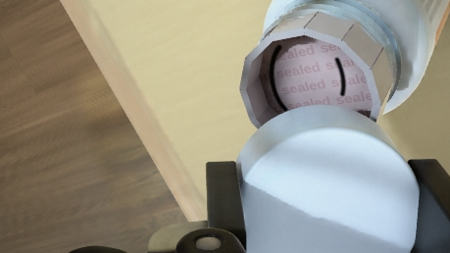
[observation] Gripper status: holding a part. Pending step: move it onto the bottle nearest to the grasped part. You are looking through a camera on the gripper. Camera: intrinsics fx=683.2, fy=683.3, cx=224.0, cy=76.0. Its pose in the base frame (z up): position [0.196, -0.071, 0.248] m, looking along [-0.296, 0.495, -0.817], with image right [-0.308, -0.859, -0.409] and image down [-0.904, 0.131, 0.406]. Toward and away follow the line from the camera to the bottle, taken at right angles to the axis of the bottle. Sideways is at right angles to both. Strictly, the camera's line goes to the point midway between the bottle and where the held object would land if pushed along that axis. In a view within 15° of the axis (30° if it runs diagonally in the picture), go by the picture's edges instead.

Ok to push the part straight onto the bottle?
No. Swing the part's tail end 18 deg to the left and 21 deg further from the camera, pivoting on its leading end. Shift the part 1.4 cm to the left and 1.4 cm nearer to the camera. Then push it straight on.
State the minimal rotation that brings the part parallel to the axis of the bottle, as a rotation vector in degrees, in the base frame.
[-28, -2, 0]
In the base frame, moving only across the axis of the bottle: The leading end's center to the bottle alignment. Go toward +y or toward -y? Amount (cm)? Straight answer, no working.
+y, 0.1 cm
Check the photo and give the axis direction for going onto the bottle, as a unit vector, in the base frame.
[0.00, 0.00, -1.00]
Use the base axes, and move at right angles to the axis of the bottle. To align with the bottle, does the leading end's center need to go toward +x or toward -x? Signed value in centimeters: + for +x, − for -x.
+2.0
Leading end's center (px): (317, 187)
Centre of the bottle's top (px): (307, 97)
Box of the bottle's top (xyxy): [239, 27, 381, 160]
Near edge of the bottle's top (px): (341, 39)
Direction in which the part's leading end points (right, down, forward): [-0.02, -0.27, 0.96]
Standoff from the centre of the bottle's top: 1.1 cm
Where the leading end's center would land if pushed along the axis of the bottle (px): (330, 164)
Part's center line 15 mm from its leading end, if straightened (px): (298, 221)
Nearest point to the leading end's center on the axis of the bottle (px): (293, 116)
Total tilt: 28 deg
